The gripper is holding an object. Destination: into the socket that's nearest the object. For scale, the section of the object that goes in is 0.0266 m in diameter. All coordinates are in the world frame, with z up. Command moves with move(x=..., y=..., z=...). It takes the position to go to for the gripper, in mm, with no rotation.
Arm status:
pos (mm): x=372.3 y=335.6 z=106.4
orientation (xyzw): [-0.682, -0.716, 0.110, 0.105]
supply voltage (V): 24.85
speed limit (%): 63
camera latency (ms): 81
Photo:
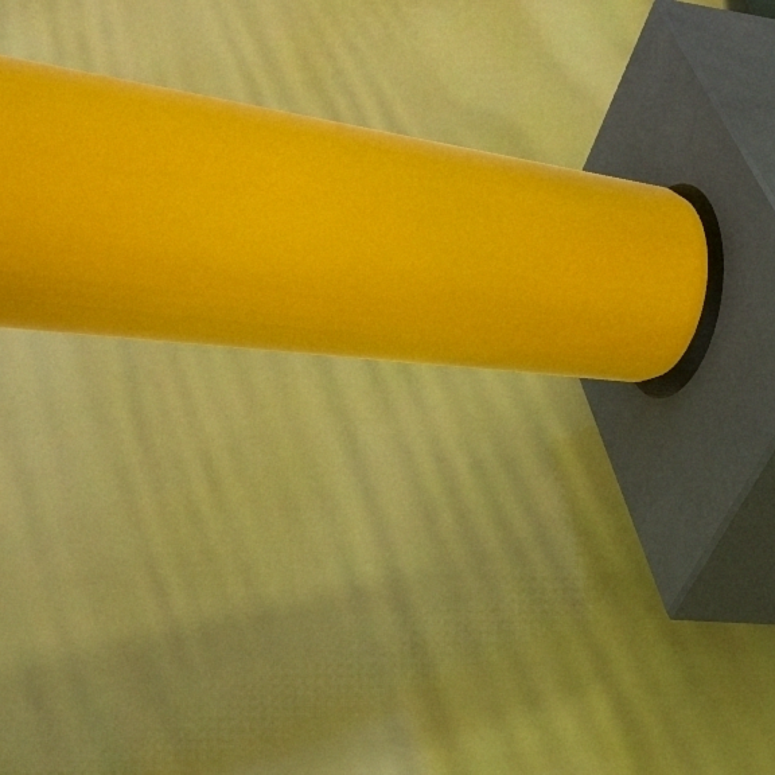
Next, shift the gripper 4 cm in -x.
move(x=332.3, y=335.6, z=106.4)
